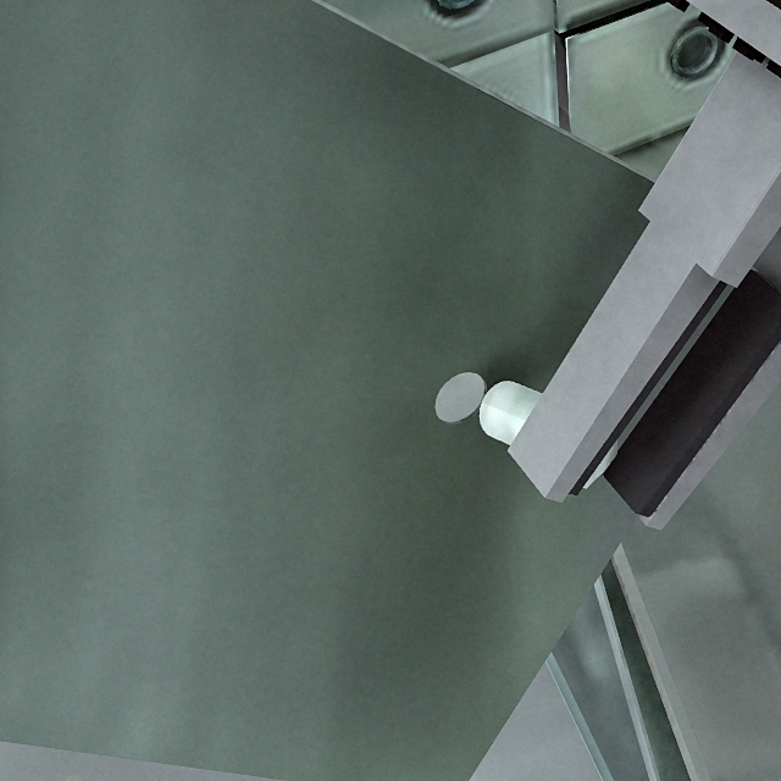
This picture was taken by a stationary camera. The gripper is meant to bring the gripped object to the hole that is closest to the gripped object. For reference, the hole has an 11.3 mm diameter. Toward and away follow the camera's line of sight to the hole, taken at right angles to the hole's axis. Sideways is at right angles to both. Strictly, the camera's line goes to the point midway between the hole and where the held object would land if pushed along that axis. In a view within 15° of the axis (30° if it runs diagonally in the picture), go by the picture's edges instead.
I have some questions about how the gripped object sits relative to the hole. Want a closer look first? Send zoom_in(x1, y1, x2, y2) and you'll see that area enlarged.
zoom_in(390, 290, 560, 460)
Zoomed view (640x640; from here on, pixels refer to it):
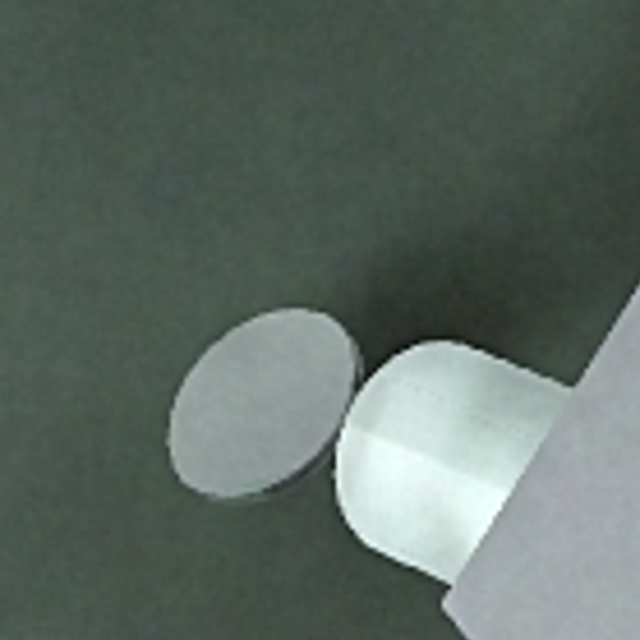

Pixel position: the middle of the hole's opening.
[266, 407]

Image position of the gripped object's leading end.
[415, 445]

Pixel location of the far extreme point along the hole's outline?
[324, 463]

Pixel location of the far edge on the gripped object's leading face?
[477, 503]

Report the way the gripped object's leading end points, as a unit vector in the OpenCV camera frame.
[-0.56, -0.25, 0.79]

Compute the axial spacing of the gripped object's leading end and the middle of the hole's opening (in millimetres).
10.2 mm

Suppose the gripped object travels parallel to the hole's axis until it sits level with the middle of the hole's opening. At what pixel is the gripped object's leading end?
[313, 348]

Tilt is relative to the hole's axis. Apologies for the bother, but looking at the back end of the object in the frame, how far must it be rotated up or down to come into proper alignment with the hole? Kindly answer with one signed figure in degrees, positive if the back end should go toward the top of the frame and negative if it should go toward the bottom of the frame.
-13°

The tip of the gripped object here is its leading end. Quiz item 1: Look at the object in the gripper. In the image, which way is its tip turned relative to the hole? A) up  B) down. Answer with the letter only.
B
